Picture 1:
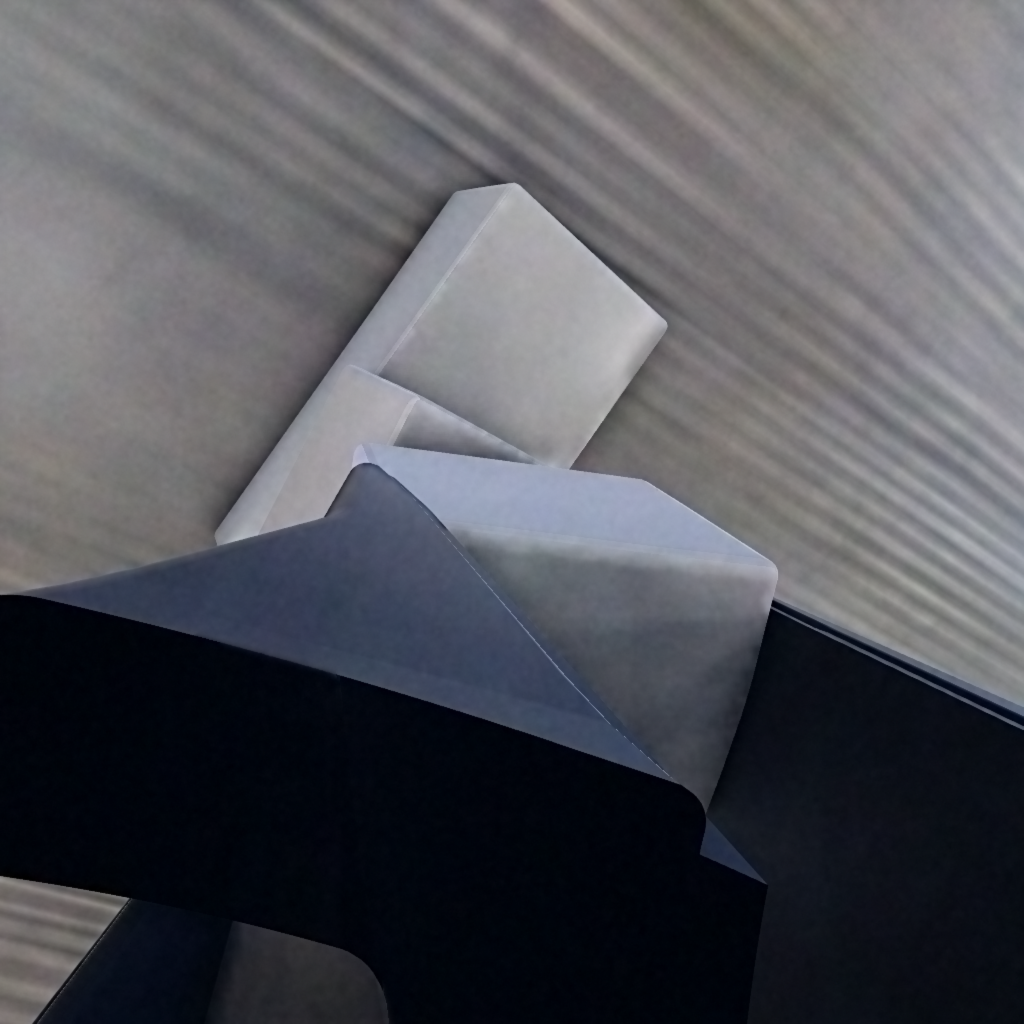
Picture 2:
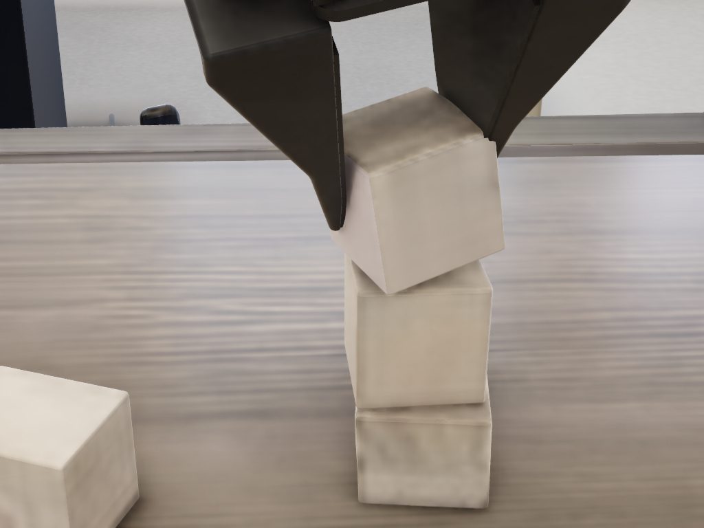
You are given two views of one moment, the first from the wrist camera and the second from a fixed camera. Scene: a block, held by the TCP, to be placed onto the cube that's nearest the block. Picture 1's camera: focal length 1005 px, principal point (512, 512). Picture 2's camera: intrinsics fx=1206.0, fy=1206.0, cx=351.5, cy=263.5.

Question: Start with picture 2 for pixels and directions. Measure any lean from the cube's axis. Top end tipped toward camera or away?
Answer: toward
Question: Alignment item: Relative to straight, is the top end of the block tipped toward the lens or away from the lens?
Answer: The top end is tipped 5° toward the lens.
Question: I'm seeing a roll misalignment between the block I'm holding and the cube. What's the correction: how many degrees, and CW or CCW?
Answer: 20° CW
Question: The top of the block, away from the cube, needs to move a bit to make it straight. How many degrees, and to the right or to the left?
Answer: 9° to the right
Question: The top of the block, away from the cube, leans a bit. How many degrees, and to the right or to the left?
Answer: 9° to the left
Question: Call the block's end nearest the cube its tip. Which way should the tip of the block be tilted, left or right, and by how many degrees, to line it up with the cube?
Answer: Left, 9 degrees
